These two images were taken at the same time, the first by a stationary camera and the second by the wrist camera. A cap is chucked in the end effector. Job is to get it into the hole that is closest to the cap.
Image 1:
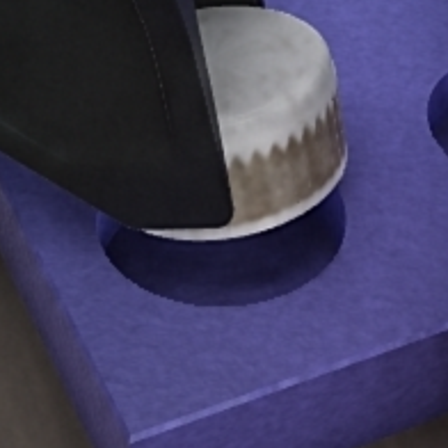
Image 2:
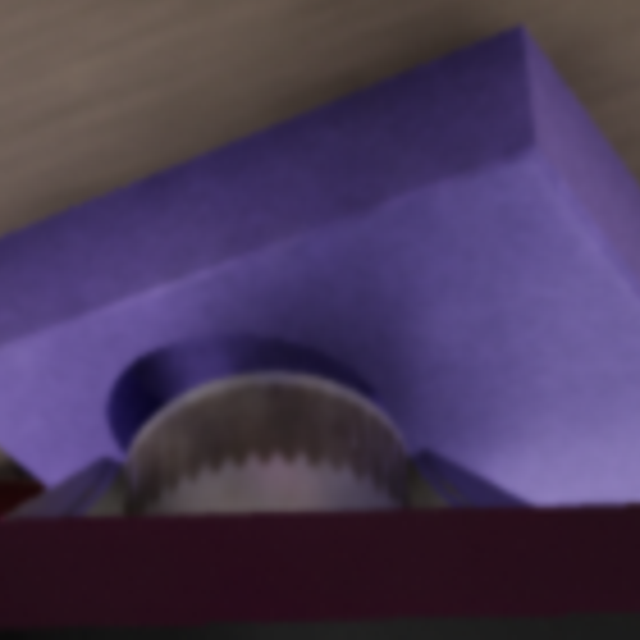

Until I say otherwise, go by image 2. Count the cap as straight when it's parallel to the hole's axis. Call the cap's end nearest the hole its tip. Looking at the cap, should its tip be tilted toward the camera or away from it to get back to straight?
toward
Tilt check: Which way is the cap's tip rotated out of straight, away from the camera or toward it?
The tip is rotated 10° away from the camera.
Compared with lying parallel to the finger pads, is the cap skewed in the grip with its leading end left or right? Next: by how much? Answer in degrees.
Unclear from this view: probably between 11 deg left and 19 deg right. A closer look or another angle would help.
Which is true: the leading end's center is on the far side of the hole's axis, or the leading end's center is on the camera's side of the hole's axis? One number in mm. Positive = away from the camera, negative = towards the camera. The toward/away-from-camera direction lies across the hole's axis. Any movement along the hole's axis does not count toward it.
0
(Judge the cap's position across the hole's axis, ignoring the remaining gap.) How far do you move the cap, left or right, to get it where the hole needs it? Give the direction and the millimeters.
3 mm left
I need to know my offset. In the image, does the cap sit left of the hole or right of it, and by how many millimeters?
Right of it, 3 mm
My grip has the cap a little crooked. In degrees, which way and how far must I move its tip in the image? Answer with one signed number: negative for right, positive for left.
-5°
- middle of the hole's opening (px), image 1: (222,215)
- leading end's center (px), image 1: (225,167)
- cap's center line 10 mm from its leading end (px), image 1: (213,98)
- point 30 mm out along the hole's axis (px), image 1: (222,20)
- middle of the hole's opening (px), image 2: (247,424)
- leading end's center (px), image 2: (267,478)
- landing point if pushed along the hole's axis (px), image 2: (270,425)
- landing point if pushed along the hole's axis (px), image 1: (225,202)
